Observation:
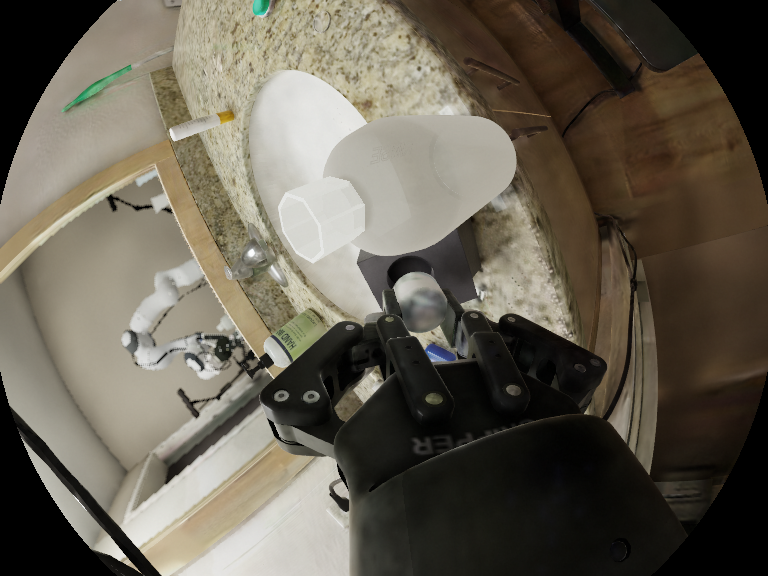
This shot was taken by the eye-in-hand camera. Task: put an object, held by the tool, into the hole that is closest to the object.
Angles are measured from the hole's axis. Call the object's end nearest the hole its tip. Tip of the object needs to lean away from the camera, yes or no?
No
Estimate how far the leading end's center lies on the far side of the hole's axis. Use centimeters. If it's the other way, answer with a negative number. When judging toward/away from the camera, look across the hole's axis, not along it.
0.12
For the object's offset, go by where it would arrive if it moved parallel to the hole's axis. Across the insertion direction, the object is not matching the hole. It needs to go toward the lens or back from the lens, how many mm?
Toward the lens, 1.2 mm.
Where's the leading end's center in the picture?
[415, 294]
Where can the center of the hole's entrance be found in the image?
[410, 277]
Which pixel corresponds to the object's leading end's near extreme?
[412, 272]
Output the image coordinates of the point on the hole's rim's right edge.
[434, 274]
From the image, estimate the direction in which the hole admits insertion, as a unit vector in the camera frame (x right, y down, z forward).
[0.03, -0.51, 0.86]
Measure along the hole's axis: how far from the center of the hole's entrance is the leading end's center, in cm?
2.04 cm
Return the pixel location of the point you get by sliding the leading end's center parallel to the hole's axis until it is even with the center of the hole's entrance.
[413, 278]
